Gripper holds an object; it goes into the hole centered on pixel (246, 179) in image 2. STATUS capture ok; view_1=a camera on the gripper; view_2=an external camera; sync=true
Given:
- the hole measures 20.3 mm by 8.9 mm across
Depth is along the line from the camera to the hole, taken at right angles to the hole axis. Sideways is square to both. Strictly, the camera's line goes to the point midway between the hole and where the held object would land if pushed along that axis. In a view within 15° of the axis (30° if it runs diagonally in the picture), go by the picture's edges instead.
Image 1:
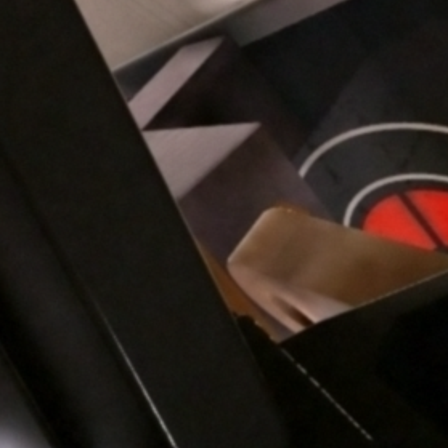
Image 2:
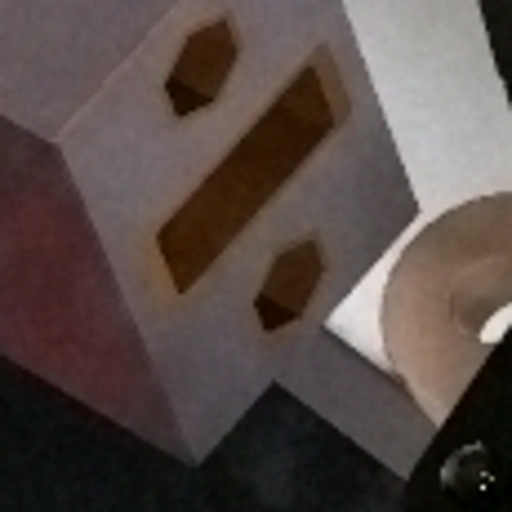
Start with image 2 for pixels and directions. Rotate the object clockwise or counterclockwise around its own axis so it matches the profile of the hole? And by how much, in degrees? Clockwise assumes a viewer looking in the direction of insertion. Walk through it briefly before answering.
Across its leading end, its midline runs from x=383, y=305 to x=470, y=211
Matched to the hole, that would run from x=380, y=300 to x=472, y=216
So it's rolled about 8° counterclockwise
Answer: 8° clockwise
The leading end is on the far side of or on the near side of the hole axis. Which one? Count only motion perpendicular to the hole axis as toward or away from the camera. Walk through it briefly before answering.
Image 2: leading end at x=426, y=258, hole at x=246, y=179
Image 1: leading end at x=268, y=270, hole at x=209, y=314
Let g be the gap along the axis, d the offset away from image 2's camera, and s the offset downward in image 2
s ≈ -1.6 mm
In image 2 it looks 15.9 mm out along the axis: 0.85 g + 0.52 d = 15.9
In image 1 it looks -7.5 mm across the axis (down is positive): -1.0 d + 0.05 s = -7.5
Solving: g = 14.2 mm, d = 7.4 mm
Answer: Far side
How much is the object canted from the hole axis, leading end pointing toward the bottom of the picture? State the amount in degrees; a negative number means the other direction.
-7
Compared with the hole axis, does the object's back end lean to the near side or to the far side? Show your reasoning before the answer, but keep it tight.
If it were straight, the object would be seen about 60° from end-on
It's seen about 58° from end-on
Its back end leans 60 - 58 = 2° to the near side, so its leading end points to the far side
Answer: Near side
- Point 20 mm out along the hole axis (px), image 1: x=276, y=338
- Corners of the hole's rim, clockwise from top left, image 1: x=138, y=286, x=187, y=238, x=273, y=341, x=230, y=389
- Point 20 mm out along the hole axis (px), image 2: x=432, y=283
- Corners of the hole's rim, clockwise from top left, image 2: x=311, y=60, x=336, y=124, x=180, y=298, x=154, y=236
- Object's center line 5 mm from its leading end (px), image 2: x=468, y=290
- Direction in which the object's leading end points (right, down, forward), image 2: [-0.63, -0.47, 0.62]
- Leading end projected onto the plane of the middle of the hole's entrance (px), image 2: x=296, y=185
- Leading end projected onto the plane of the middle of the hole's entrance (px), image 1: x=222, y=260
